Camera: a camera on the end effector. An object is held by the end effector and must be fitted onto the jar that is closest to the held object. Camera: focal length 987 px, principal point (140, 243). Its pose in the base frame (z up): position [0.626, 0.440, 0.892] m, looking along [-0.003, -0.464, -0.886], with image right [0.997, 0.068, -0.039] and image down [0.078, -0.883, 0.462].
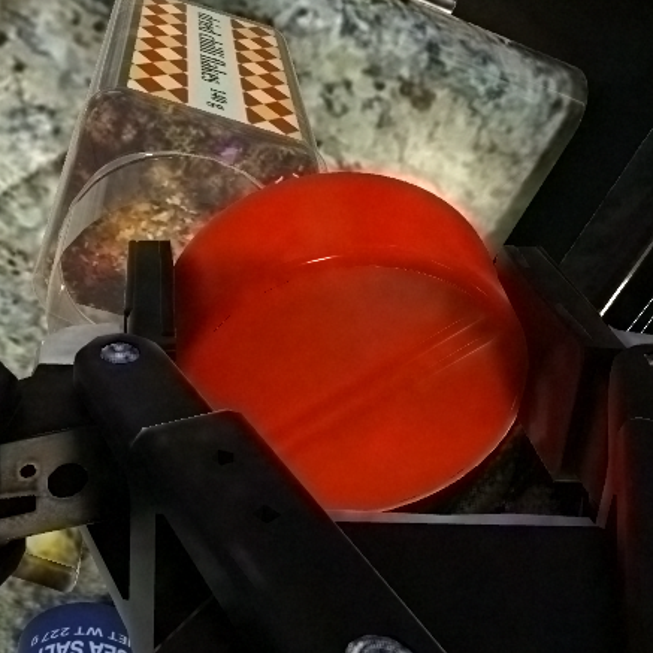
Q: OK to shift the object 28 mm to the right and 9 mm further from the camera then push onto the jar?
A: No. That move goes the wrong way. Tilt the object's back end 5° nearer to the camera, pivoting on its leading end. Move the object 28 mm to the left and 9 mm further from the camera. Then slide it straight on.

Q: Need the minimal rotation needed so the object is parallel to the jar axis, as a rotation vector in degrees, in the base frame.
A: [-5, -2, 0]

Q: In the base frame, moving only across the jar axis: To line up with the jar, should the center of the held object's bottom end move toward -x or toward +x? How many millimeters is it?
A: -x, 25 mm

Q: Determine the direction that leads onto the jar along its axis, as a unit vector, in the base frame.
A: [0.00, 0.00, -1.00]

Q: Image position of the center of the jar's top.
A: (173, 316)

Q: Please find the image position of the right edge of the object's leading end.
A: (494, 297)

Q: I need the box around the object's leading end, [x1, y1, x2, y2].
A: [161, 170, 493, 435]

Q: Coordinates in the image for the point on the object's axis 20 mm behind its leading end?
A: (345, 392)

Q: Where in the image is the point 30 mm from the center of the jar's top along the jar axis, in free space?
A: (171, 409)

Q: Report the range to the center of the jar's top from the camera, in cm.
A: 19.5 cm

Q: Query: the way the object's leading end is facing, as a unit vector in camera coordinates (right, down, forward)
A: [0.01, -0.54, 0.84]

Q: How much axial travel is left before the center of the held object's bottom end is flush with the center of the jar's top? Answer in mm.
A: 19 mm

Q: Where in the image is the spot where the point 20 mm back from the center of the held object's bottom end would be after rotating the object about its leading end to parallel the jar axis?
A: (342, 383)
